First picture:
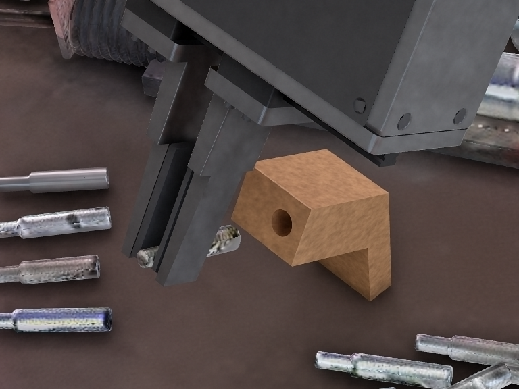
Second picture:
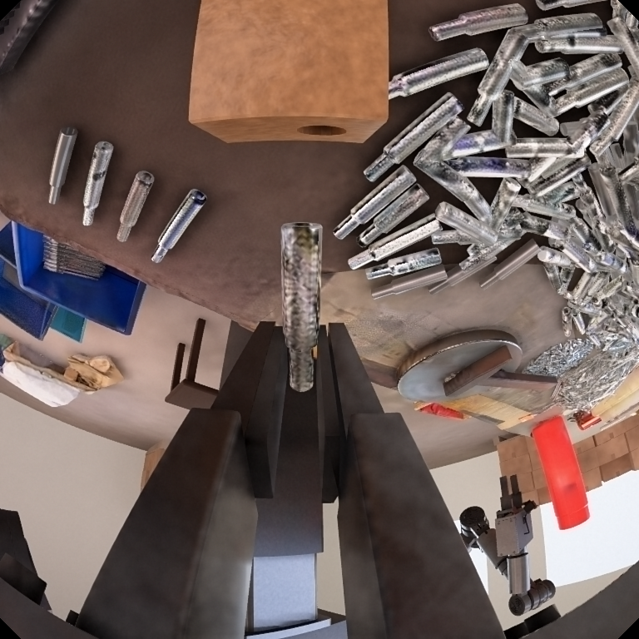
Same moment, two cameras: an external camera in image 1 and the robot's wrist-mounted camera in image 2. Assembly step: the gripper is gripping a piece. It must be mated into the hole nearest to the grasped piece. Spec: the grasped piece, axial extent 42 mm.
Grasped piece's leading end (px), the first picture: (232,237)
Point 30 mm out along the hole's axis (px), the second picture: (317,276)

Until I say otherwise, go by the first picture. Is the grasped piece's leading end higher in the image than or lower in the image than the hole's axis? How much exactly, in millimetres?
Lower, 1 mm

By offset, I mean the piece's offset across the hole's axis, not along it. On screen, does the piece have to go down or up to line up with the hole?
Up
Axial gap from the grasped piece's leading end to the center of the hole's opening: 20 mm
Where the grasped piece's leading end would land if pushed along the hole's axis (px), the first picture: (271,228)
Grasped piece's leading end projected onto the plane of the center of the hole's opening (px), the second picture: (304,134)
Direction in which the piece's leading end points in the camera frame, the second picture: [0.02, -0.91, -0.42]

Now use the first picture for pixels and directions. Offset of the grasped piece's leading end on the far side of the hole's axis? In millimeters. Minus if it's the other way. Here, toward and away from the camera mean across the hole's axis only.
+6
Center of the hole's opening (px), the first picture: (281,223)
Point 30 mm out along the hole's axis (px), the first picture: (221,236)
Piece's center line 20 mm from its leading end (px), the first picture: (190,247)
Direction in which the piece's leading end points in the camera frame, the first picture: [0.68, -0.15, 0.71]
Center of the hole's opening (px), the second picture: (321,130)
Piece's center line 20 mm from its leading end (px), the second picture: (301,310)
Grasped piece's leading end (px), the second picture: (301,224)

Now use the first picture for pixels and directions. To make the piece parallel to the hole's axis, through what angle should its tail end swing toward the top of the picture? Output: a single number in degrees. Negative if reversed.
+1

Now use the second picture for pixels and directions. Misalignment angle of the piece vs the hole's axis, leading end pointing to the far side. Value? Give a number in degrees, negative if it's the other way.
-1
